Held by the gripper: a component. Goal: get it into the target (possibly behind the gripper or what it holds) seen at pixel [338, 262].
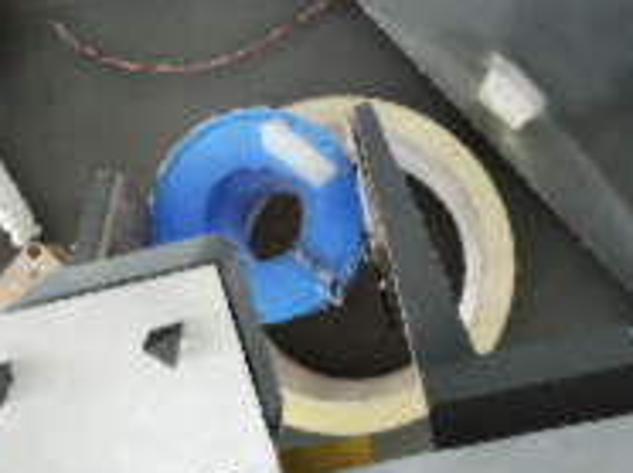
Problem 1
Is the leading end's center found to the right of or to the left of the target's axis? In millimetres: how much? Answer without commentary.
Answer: left, 15.7 mm

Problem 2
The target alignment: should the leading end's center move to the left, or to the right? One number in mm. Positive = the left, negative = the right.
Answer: -15.7

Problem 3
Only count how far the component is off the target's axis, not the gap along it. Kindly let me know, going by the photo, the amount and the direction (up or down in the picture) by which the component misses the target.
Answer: Up, 9.1 mm

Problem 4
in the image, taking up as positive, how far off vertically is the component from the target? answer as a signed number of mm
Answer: +9.1 mm

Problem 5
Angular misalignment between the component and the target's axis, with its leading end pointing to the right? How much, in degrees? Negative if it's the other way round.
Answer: -0.9

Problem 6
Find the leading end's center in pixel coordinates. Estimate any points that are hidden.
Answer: (284, 231)

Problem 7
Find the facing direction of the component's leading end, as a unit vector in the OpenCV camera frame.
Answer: [0.15, 0.07, 0.99]

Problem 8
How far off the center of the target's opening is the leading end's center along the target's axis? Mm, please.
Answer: Can't tell exactly when looking along the axis: probably 0 to 9 mm. A side view would help.

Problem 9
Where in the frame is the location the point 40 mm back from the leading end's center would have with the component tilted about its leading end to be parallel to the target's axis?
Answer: (254, 219)

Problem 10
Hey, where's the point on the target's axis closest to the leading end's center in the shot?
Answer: (338, 262)

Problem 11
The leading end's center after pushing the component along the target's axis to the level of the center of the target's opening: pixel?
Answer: (284, 231)

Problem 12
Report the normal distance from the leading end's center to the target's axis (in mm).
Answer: 18.2 mm
